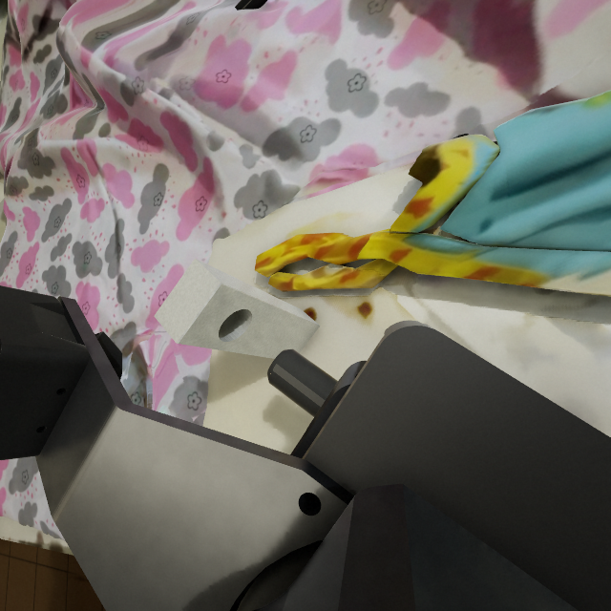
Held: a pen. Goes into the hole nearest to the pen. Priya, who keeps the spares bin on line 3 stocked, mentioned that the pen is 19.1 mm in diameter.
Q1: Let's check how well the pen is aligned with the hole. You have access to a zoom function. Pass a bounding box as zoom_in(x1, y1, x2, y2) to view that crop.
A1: zoom_in(190, 270, 340, 420)
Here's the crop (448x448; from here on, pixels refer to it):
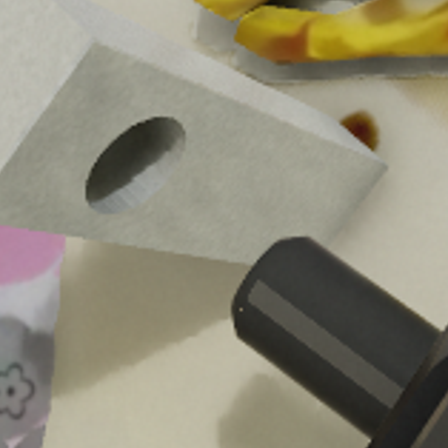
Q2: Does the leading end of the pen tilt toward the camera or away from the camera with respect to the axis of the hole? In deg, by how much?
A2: Toward, 11°
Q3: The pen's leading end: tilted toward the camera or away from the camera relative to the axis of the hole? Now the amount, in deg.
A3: Toward, 11°
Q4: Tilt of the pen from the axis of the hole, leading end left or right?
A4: Left
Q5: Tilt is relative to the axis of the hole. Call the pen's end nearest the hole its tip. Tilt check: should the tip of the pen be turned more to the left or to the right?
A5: right
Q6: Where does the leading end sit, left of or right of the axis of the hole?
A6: Right
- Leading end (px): [259, 275]
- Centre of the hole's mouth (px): [137, 166]
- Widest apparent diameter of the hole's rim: 123 px
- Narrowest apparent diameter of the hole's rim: 66 px
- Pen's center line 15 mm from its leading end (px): [336, 332]
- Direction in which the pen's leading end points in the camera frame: [-0.80, -0.54, 0.26]
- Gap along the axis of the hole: 31 mm
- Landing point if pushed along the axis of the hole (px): [143, 159]
